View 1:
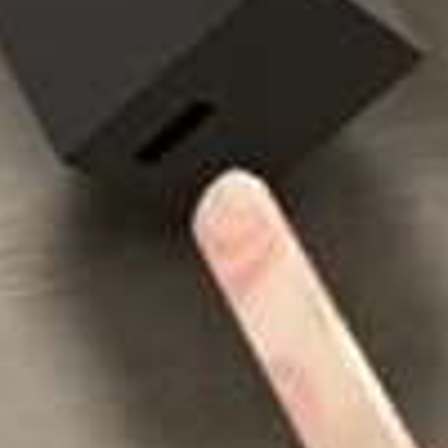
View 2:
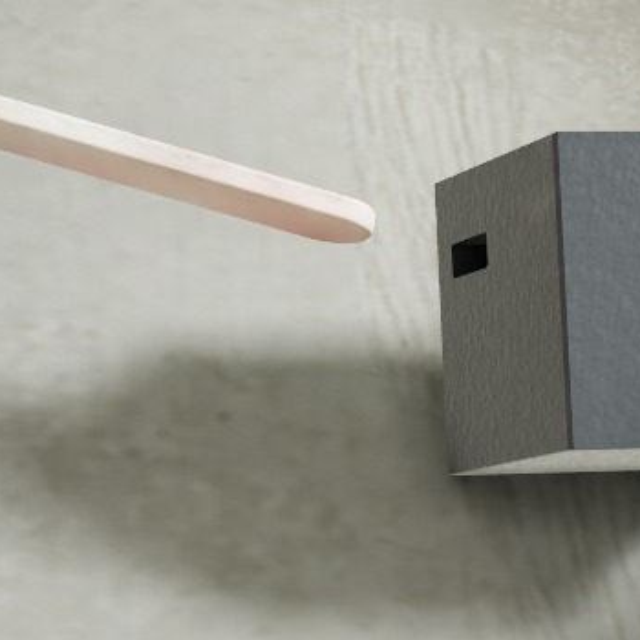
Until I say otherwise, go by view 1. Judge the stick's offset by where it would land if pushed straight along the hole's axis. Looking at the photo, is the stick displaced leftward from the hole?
No

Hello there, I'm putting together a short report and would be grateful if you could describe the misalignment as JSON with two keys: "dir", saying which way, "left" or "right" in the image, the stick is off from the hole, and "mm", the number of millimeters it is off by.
{"dir": "right", "mm": 1.7}

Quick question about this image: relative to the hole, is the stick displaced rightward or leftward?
It's displaced rightward.

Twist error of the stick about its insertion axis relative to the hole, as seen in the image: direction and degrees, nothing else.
counterclockwise 5°

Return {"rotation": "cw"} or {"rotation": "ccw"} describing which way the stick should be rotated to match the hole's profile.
{"rotation": "cw"}

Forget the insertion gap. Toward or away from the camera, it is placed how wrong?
Too much toward the camera

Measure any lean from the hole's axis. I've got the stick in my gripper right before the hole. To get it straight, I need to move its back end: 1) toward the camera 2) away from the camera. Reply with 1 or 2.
2

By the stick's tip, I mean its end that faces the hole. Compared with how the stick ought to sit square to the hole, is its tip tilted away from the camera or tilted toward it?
Away from the camera

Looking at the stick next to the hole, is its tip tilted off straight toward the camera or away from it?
Its tip is tilted off away from the camera.
